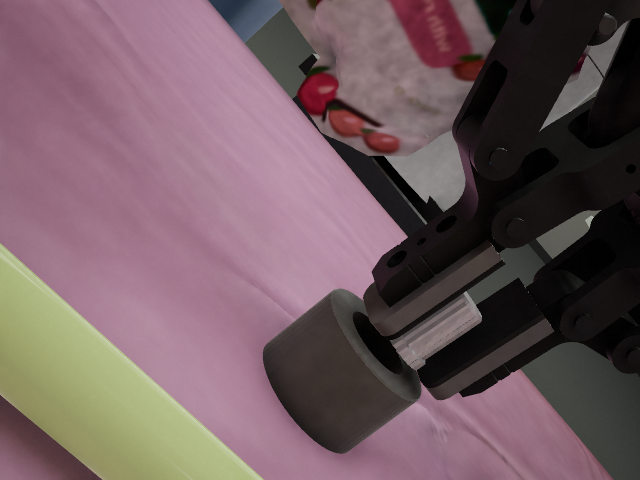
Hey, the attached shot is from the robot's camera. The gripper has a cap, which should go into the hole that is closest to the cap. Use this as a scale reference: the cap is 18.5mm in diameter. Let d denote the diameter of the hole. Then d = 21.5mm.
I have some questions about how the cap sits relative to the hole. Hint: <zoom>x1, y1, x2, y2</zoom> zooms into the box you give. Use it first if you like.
<zoom>310, 270, 480, 440</zoom>
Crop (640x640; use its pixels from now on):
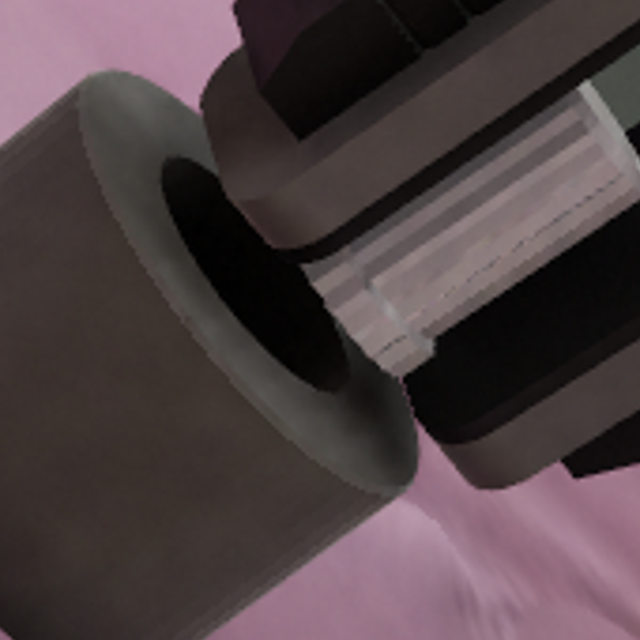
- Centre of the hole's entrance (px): (255, 273)
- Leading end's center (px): (328, 272)
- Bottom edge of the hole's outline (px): (345, 390)
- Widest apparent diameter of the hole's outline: 294 px
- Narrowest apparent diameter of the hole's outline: 83 px
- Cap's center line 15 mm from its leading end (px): (495, 158)
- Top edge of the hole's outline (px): (167, 156)
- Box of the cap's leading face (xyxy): [254, 167, 401, 378]
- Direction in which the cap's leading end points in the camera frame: [-0.80, 0.57, 0.16]
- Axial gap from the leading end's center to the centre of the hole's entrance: 5 mm
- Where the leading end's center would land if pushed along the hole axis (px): (280, 309)
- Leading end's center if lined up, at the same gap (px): (303, 236)

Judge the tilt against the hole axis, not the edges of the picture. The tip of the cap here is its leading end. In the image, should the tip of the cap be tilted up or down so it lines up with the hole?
down

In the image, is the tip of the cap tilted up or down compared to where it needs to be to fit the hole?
up

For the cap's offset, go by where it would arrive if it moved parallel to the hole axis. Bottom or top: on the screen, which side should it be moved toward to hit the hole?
top

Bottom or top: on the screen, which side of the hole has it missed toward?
bottom

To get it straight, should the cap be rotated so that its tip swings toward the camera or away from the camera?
Away from the camera

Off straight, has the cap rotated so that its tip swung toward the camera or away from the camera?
Toward the camera

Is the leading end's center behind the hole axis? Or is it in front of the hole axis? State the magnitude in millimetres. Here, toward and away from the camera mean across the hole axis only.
1 mm in front
